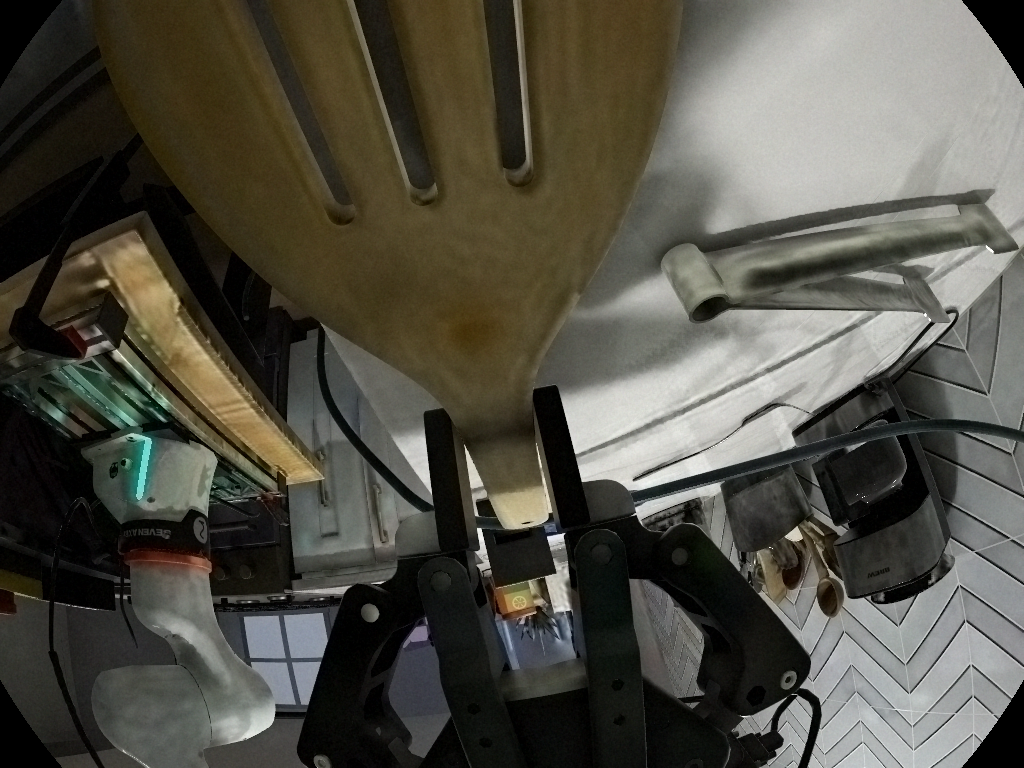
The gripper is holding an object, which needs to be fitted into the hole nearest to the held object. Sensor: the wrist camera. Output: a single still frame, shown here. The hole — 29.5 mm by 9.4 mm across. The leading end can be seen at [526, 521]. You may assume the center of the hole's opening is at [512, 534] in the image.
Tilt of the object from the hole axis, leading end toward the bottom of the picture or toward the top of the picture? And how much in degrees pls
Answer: down, 1°
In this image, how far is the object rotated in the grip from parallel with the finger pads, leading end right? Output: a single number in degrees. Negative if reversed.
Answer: +1
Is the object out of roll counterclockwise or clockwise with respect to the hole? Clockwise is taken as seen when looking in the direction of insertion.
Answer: clockwise
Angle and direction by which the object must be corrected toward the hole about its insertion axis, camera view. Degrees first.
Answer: 3° counterclockwise
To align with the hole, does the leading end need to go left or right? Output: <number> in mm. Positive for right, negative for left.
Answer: -9
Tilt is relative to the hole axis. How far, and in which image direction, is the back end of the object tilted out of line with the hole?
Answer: 4° to the left
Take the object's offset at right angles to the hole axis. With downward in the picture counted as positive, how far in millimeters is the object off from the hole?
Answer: -3 mm
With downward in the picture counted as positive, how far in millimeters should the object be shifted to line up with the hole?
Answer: +3 mm
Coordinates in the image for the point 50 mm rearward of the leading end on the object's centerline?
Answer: [521, 505]
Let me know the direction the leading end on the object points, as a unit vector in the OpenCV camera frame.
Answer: [0.09, 0.49, 0.87]
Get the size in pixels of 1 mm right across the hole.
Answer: 1.3
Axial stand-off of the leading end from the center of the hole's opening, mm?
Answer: Unclear from nearly end-on: probably 37 to 70 mm. A side view would settle it.
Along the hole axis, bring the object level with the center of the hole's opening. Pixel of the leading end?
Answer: [524, 531]
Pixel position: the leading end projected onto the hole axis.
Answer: [512, 525]
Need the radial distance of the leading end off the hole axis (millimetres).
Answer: 9 mm
